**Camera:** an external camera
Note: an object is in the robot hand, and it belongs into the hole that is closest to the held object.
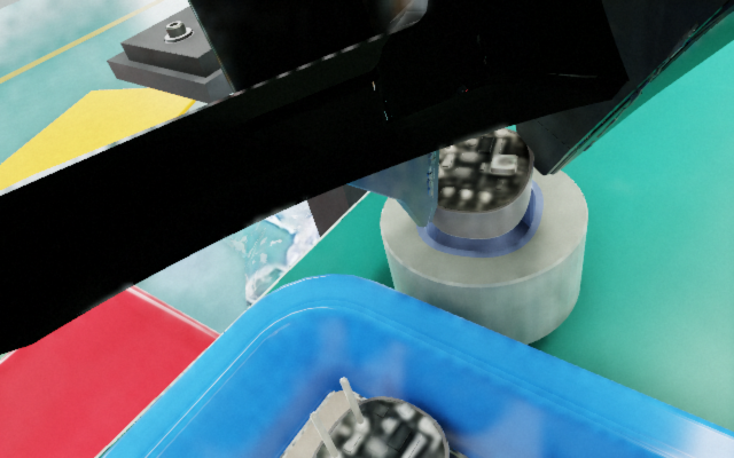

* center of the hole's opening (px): (479, 208)
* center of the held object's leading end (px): (479, 197)
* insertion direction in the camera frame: [0.20, 0.72, 0.66]
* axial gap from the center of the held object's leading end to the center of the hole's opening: 4.1 mm
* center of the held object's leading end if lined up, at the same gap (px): (478, 195)
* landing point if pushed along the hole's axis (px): (479, 210)

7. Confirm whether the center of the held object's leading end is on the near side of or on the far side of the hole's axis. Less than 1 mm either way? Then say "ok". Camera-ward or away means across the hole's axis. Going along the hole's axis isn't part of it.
ok

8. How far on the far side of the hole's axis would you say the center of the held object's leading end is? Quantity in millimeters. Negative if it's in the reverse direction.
-0.6

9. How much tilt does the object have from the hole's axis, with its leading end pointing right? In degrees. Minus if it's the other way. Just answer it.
2.2

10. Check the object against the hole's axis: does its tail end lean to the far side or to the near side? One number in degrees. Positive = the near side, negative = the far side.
7.7
